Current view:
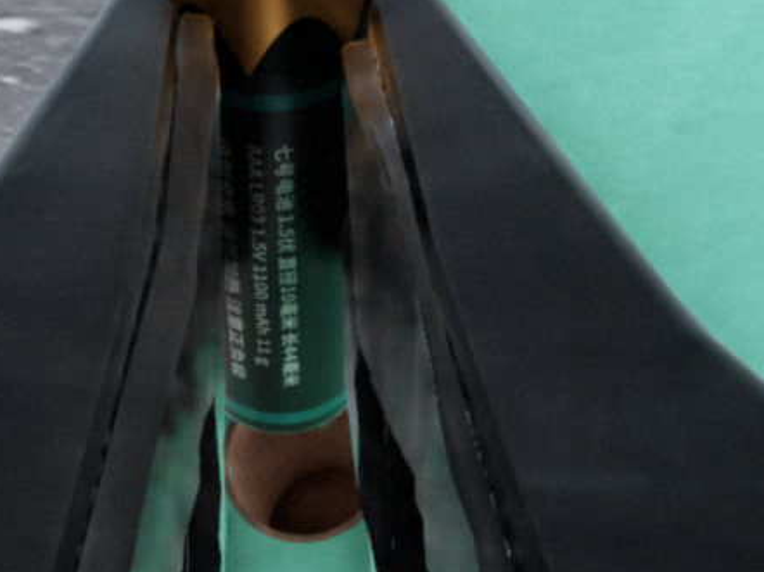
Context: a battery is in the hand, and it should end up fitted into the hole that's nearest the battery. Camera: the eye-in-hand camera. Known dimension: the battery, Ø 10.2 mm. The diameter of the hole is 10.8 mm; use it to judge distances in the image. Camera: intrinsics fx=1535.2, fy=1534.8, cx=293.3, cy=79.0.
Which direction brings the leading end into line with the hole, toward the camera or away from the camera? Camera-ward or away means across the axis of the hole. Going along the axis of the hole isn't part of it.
toward
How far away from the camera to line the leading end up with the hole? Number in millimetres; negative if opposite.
-1.8
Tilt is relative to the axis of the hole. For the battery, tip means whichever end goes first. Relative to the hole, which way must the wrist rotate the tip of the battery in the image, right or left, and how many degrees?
Right, 11 degrees
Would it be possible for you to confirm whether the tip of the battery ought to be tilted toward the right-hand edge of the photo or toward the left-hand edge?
It ought to be tilted toward the right-hand edge.
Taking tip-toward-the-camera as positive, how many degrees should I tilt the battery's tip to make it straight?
-12 degrees
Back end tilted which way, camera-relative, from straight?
Away from the camera.
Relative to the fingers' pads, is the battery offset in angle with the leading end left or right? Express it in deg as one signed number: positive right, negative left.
1
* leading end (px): [283, 371]
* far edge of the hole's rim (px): [278, 386]
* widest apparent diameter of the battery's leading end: 160 px
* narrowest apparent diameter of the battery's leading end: 132 px
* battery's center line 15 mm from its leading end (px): [278, 216]
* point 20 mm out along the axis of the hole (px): [263, 349]
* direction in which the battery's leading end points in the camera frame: [0.02, 0.72, 0.69]
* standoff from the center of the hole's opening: 11.1 mm
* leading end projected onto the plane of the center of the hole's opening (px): [304, 428]
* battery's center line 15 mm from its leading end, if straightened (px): [248, 275]
